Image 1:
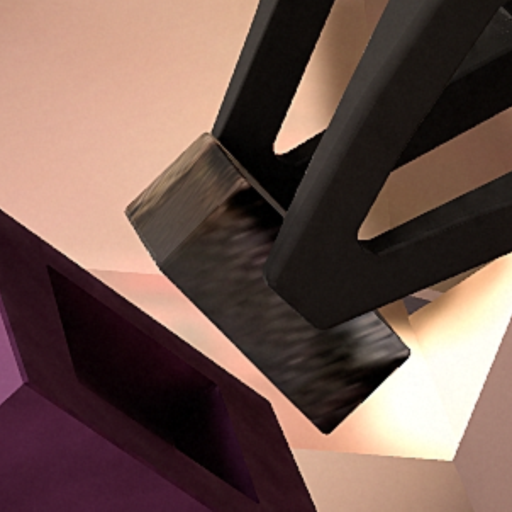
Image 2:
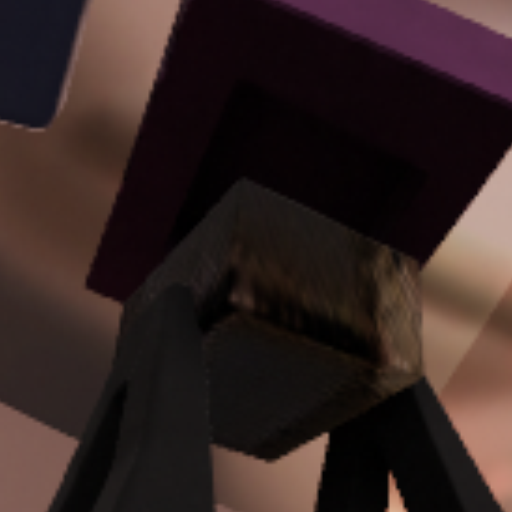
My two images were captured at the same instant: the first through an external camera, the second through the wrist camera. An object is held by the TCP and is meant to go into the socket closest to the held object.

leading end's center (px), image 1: [221, 323]
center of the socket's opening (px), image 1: [151, 383]
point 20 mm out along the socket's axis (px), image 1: [238, 305]
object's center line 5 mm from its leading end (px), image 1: [243, 302]
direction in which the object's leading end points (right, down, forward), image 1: [-0.72, 0.69, 0.08]
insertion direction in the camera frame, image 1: [-0.70, 0.66, 0.27]
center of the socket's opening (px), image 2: [286, 215]
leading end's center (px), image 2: [263, 282]
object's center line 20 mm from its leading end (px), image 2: [250, 397]
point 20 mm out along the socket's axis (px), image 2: [261, 304]
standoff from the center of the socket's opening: 16.1 mm
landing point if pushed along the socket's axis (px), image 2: [282, 212]
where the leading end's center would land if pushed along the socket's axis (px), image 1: [151, 385]
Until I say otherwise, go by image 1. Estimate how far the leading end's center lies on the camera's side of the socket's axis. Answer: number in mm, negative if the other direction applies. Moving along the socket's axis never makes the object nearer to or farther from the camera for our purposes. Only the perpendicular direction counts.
0.8
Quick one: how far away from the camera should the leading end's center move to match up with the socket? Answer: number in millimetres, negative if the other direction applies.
0.8
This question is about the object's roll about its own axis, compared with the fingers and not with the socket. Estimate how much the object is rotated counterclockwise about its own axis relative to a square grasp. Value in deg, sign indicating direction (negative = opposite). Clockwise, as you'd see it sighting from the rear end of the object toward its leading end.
0
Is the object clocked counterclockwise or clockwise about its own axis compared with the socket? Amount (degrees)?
clockwise, 11°
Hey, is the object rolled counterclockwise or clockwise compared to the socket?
clockwise
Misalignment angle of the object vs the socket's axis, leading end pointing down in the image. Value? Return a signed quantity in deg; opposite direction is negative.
1
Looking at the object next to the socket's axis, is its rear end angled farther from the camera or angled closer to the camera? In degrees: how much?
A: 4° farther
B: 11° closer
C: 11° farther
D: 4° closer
C
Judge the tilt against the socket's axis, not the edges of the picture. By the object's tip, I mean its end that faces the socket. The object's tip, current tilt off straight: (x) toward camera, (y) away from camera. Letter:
x
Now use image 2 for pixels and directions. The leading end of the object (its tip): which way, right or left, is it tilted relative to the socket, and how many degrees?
Left, 8°
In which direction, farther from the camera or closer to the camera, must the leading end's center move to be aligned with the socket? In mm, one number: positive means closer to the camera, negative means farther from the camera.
-0.4
